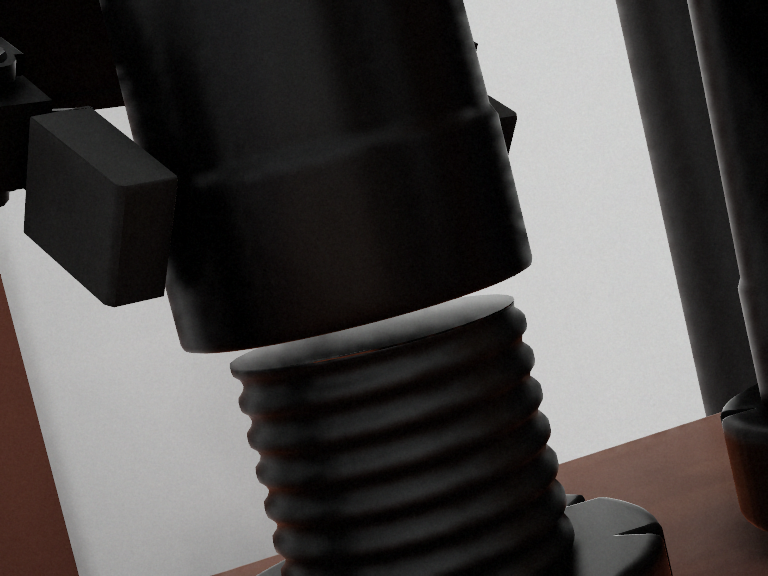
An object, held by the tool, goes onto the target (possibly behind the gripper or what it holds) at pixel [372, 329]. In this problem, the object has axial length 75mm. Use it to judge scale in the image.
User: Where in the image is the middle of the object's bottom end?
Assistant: [358, 305]
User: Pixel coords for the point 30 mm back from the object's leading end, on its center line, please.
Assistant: [296, 60]
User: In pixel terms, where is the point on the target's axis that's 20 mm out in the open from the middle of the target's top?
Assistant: [333, 165]
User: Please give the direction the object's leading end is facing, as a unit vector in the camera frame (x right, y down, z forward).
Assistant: [0.24, 0.97, 0.10]
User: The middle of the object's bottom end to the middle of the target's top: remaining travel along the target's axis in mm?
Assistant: 3.0 mm
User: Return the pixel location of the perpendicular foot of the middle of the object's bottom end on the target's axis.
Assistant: [366, 305]
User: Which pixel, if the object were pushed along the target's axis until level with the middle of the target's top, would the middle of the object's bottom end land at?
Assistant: [363, 329]
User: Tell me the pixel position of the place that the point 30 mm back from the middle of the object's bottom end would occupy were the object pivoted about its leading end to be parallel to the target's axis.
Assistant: [299, 59]
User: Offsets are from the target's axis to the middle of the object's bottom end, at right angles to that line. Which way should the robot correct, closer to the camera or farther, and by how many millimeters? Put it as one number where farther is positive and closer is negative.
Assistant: -2.0 mm
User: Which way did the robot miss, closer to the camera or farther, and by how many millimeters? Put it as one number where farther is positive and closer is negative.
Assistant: +2.0 mm
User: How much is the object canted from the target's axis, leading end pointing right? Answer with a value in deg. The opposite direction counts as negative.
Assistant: 1
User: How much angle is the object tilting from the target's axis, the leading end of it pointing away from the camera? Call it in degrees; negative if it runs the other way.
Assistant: 0
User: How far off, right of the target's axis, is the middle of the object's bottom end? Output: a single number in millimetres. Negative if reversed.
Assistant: -0.9
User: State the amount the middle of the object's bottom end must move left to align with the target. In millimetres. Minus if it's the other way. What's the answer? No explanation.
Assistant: -0.9
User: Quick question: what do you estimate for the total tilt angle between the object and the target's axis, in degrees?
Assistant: 1 deg
